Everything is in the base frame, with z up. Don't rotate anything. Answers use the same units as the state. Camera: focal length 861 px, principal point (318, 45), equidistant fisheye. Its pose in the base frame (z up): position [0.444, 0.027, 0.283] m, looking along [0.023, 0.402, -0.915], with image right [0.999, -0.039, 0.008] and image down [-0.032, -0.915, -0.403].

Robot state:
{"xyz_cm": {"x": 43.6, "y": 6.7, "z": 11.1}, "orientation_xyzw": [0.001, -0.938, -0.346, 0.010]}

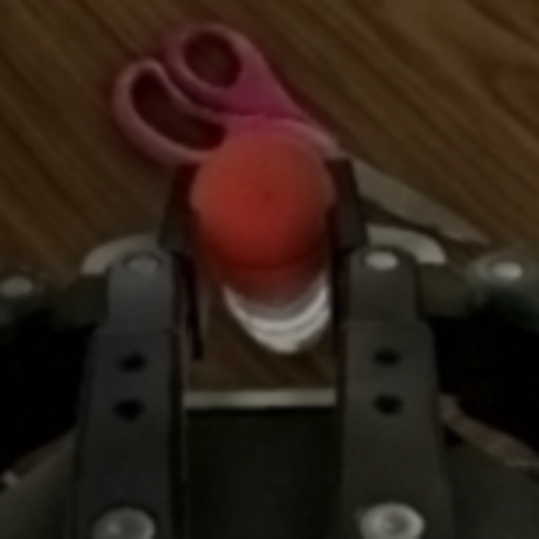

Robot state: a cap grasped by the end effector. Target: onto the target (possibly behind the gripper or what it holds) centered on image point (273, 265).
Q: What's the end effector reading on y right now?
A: 6.7
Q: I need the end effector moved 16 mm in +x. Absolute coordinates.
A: {"x": 45.2, "y": 6.7, "z": 11.1}
